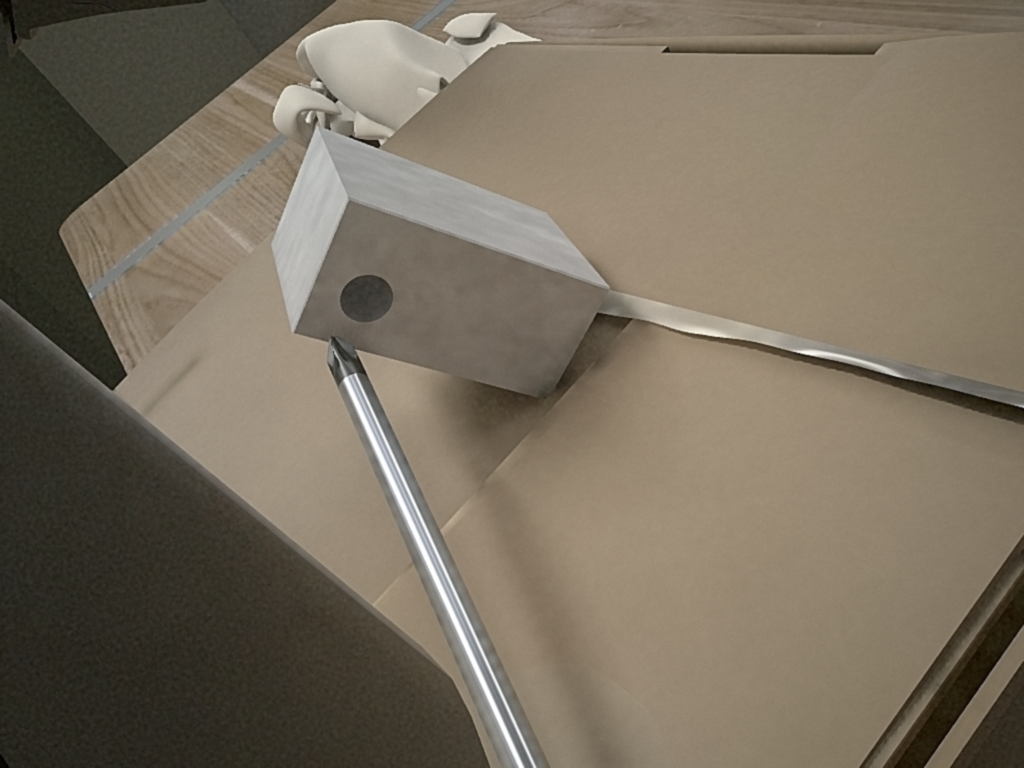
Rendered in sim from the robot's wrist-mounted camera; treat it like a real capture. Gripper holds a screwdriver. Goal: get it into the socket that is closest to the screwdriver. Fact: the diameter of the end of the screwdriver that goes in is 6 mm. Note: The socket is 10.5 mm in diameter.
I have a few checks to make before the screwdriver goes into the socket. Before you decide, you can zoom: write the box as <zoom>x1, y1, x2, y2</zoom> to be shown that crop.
<zoom>250, 190, 480, 420</zoom>
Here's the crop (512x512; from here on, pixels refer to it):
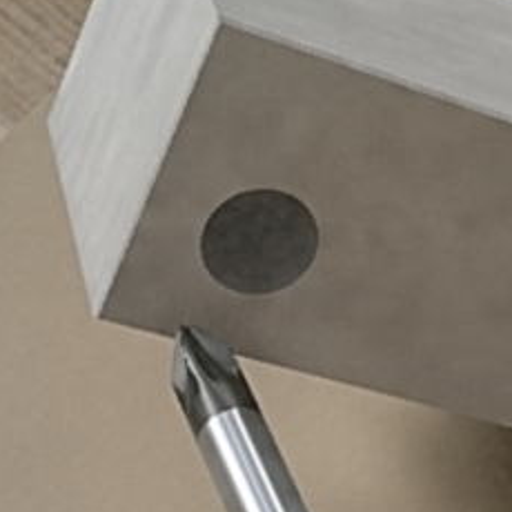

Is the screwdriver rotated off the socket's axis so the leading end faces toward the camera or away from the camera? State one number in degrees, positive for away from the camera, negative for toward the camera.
-12.0

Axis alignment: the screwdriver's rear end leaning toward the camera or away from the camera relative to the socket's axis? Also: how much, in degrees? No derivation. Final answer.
12.0° away

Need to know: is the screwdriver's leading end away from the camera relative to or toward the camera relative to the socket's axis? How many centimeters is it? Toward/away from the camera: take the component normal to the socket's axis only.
0.46 cm away

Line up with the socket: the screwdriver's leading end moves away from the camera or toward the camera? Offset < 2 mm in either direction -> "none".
toward

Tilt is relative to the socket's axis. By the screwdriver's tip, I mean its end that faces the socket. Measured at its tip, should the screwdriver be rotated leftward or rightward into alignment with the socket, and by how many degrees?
Rightward, 4.3°

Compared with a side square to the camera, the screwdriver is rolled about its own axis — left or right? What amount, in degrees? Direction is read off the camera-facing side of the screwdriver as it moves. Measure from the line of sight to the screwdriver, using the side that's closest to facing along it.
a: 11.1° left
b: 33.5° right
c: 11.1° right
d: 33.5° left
b

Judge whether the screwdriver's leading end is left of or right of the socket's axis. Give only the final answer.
left

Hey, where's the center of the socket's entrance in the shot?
(260, 242)

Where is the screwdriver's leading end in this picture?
(185, 329)

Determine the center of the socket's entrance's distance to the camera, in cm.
18.5 cm

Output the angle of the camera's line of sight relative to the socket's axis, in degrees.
29.5

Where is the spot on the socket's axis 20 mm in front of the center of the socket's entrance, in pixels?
(304, 357)

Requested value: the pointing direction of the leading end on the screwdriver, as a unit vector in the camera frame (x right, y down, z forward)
[-0.40, -0.66, 0.63]

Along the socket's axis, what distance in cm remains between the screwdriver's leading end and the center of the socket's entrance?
0.26 cm

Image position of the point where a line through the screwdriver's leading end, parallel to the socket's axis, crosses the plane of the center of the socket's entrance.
(180, 315)

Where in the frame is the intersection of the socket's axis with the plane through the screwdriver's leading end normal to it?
(265, 256)

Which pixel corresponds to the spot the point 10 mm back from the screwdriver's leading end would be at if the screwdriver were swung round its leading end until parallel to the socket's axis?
(203, 388)
